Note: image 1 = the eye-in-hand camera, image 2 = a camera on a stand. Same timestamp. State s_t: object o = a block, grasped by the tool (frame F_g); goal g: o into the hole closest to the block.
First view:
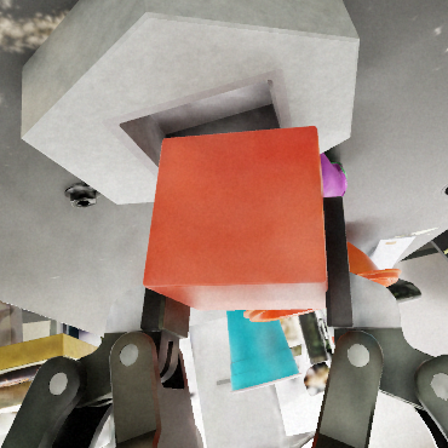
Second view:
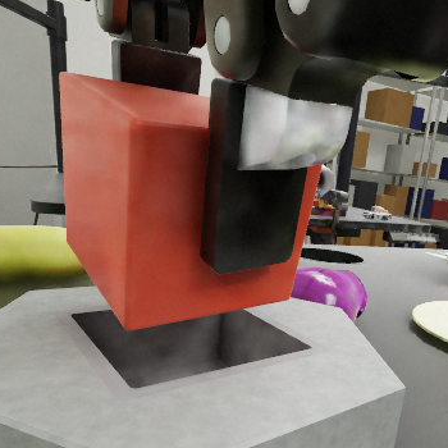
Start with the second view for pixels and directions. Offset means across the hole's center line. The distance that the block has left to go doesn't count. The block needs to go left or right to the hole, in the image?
Right
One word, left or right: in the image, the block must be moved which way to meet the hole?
right
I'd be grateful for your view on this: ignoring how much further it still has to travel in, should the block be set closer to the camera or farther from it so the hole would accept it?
closer
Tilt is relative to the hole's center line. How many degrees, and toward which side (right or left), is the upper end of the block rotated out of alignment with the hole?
3.5° to the right
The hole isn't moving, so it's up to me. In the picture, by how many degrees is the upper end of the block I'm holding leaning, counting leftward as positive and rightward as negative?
-3.5°
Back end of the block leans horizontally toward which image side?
Right
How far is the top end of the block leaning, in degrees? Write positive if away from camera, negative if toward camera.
-13.7°
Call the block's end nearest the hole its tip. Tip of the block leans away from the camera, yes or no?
Yes
